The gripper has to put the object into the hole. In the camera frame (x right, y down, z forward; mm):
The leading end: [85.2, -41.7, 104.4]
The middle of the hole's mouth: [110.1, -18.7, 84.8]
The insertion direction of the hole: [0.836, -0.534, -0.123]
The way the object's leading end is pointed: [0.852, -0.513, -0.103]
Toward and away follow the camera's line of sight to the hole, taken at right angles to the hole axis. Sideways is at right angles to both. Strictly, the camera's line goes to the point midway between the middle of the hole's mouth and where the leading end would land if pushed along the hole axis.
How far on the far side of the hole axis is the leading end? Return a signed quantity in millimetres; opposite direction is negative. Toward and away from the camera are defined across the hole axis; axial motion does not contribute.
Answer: 9.6
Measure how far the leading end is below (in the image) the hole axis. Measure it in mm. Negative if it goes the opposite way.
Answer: -36.3
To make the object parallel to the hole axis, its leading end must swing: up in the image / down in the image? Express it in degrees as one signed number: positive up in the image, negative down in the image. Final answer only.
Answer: 1.2
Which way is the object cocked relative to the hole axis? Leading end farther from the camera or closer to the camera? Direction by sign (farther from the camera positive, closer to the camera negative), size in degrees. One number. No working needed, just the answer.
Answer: 1.5
